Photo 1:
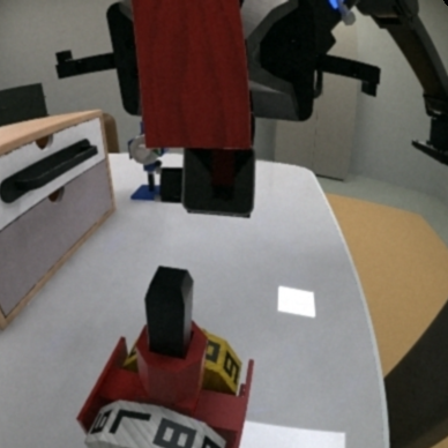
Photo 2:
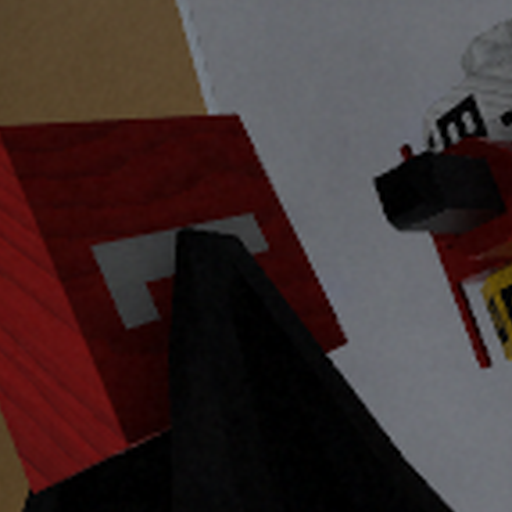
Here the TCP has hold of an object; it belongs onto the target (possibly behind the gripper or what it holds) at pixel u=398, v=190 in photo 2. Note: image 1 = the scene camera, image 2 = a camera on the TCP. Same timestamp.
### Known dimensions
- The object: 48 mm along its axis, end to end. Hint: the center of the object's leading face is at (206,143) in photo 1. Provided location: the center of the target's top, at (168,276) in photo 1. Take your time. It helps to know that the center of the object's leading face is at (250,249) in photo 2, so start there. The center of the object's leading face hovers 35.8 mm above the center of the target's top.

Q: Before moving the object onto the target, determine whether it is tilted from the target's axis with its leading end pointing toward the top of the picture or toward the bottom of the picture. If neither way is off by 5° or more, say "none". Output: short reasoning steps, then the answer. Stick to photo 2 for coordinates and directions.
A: Leading end at (250,249)
30 mm back along its center line: (120,283)
If it were straight, that would be at (104,252)
The difference has a component of 30.1 px toward the bottom of the picture
At about 7.42 px/mm, that's 30.1 / 7.42 = 4.1 mm
Its back end leans asin(4.1 / 30) = 8° that way, so its leading end points toward the top of the picture
=> Up
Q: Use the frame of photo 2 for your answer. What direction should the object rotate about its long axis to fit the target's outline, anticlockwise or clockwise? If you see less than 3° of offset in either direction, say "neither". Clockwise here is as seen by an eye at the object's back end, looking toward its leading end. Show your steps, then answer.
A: Across its leading end, its midline runs from (199,141) to (304,364)
Matched to the target, that would run from (211,134) to (291,370)
So it's rolled about 8° anticlockwise
=> Clockwise
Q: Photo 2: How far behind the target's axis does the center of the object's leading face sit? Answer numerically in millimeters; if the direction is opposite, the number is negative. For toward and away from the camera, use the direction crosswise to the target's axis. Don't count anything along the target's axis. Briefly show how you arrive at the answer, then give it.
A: Photo 2: leading end at (250,249), target at (398,190)
Photo 1: leading end at (206,143), target at (168,276)
Let g be the gap along the axis, d the offset away from photo 2's camera, and s the offset downward in photo 2
s ≈ 10.9 mm
In photo 2 it looks 22.8 mm out along the axis: 0.54 g + 0.84 d - 0.05 s = 22.8
In photo 1 it looks 31.4 mm out along the axis: 0.79 g - 0.4 d + 0.47 s = 31.4
Solving: g = 35.7 mm, d = 4.8 mm
=> +4.8
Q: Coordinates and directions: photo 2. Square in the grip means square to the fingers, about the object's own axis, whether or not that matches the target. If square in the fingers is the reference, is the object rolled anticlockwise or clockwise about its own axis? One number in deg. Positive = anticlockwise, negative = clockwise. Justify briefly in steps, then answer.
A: Across its leading end, its midline runs from (199,141) to (304,364)
Square in the fingers, that would run from (199,141) to (305,364)
So it's rolled about 0°
=> 0
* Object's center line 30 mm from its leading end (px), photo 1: (196,26)
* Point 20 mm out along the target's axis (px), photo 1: (166,211)
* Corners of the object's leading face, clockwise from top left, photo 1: (144,149), (180,140), (242,141), (250,149)
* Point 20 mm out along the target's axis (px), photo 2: (334,186)
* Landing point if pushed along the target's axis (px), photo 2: (376,247)
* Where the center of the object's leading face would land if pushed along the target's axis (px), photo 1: (203,264)
